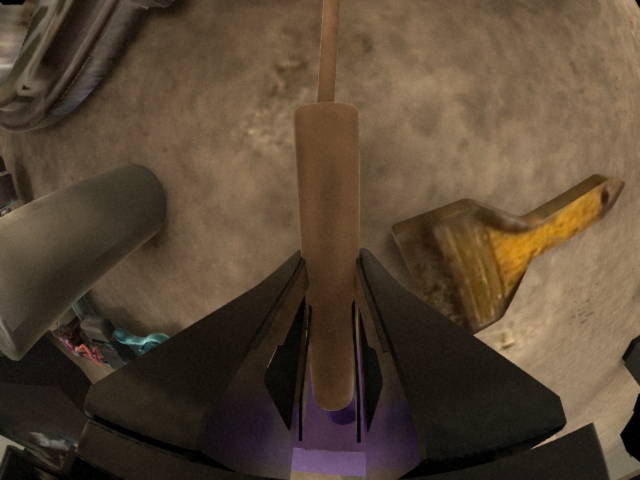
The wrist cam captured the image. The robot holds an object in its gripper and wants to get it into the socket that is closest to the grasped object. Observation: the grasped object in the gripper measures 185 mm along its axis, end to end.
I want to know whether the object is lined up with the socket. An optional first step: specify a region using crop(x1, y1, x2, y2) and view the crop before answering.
crop(200, 240, 430, 470)
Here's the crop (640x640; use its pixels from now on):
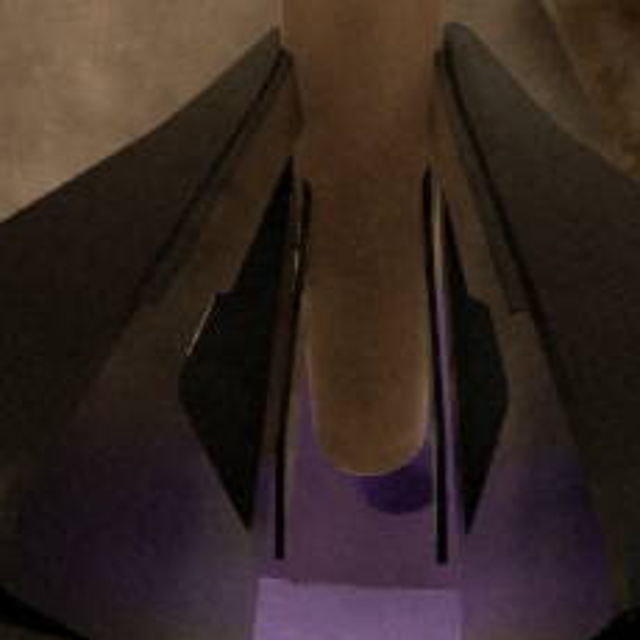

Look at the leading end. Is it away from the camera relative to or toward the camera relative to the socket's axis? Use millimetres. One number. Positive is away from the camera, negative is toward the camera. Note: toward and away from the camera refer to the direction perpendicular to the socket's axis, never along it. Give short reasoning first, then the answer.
Leading end at (369, 438), socket at (401, 474)
Gap along the axis ≈ 31.1 mm
Pushed straight in, it lands at (389, 517)
Its miss has a component of 38.9 px toward the camera
Scale that way ≈ 3.99 px/mm
Offset = 38.9 / 3.99 = 9.7 mm
So: -9.7

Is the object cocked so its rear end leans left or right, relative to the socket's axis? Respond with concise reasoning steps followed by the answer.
Leading end at (369, 438)
50 mm back along its center line: (369, 218)
If it were straight, that would be at (318, 231)
The difference has a component of 53.1 px right
At about 7.59 px/mm, that's 53.1 / 7.59 = 7.0 mm
Its rear end leans asin(7.0 / 50) = 8° that way, so its leading end points left
So: Right
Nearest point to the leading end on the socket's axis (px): (383, 391)
